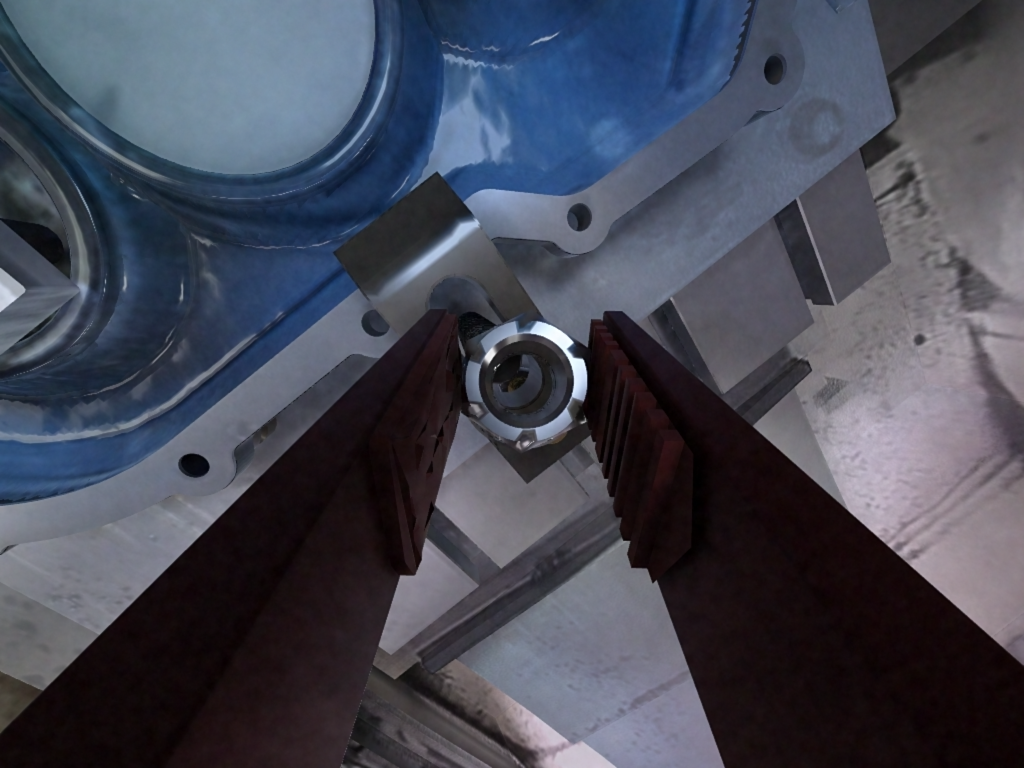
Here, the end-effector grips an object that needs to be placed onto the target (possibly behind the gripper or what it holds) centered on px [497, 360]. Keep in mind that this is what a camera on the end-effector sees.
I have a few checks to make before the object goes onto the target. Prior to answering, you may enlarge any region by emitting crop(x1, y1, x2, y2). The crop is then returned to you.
crop(440, 320, 630, 510)
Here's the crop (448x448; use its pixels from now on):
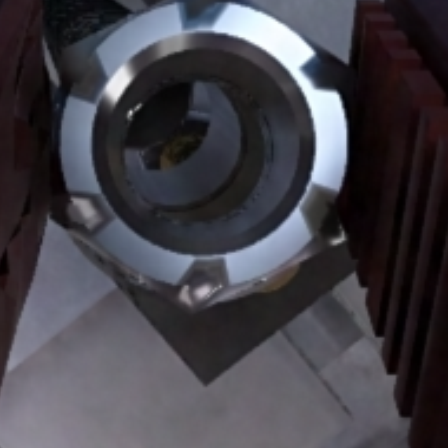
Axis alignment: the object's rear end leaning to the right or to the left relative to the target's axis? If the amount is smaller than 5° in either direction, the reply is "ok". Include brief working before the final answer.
Leading end at (194, 151)
20 mm back along its center line: (201, 145)
If it were straight, that would be at (246, 212)
The difference has a component of 43.2 px to the left
At about 11.54 px/mm, that's 43.2 / 11.54 = 3.7 mm
Its rear end leans asin(3.7 / 20) = 11° that way, so its leading end points to the right
Answer: Left
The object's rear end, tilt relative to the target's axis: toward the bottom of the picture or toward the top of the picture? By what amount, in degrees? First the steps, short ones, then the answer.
Leading end at (194, 151)
20 mm back along its center line: (201, 145)
If it were straight, that would be at (246, 212)
The difference has a component of 65.1 px toward the top of the picture
At about 11.37 px/mm, that's 65.1 / 11.37 = 5.7 mm
Its rear end leans asin(5.7 / 20) = 17° that way, so its leading end points toward the bottom of the picture
Answer: 17° up
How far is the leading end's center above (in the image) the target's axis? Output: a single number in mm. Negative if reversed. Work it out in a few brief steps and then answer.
Leading end at (194, 151), target at (135, 94)
Gap along the axis ≈ 5.6 mm
Pushed straight on, it lands at (184, 138)
Its miss has a component of 46.6 px toward the bottom of the picture
Scale that way ≈ 8.66 px/mm
Offset = 46.6 / 8.66 = 5.4 mm
Answer: -5.4
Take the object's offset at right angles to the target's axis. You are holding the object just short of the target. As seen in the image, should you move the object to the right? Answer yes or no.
No
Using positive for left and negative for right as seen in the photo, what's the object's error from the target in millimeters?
-5.6 mm
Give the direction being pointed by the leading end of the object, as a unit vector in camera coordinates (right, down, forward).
[0.00, 0.03, 1.00]
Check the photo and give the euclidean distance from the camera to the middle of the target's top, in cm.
9.2 cm
